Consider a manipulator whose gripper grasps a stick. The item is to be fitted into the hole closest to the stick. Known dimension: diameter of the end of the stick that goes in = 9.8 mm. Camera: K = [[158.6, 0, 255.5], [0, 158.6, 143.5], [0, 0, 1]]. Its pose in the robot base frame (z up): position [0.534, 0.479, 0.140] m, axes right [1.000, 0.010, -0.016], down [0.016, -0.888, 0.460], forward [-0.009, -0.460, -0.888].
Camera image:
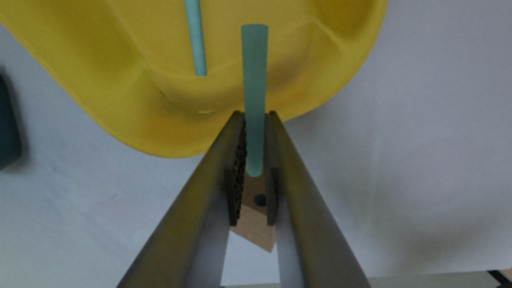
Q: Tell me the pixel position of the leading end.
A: (254, 172)
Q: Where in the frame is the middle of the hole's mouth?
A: (262, 200)
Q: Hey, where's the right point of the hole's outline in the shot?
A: (269, 200)
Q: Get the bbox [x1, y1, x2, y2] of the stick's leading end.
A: [247, 167, 262, 177]
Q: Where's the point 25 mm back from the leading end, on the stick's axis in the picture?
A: (254, 136)
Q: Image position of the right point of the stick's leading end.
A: (262, 172)
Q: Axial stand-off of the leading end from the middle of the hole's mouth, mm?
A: 31.6 mm
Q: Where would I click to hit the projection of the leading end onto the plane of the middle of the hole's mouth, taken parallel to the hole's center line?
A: (254, 208)
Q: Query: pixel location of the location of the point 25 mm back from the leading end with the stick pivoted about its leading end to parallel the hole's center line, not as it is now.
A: (255, 135)
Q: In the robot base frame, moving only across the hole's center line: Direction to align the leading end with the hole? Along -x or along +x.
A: +x
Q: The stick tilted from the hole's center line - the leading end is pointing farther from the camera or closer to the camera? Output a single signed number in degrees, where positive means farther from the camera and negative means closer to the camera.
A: 2
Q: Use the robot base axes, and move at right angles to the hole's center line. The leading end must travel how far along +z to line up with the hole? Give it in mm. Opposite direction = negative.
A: -7.7
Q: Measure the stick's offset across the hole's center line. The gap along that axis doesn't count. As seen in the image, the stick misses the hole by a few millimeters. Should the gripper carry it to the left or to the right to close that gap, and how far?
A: To the right, 5.7 mm
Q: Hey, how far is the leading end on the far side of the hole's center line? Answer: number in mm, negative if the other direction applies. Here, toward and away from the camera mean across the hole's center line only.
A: -7.8
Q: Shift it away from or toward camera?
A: Away
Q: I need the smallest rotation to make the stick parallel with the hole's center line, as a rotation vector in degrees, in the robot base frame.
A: [-2, 0, -1]
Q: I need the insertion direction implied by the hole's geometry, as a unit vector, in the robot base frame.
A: [0.00, -1.00, 0.00]
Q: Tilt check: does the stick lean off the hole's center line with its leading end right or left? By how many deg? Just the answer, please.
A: 1° right
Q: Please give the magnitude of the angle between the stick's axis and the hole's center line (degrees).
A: 2
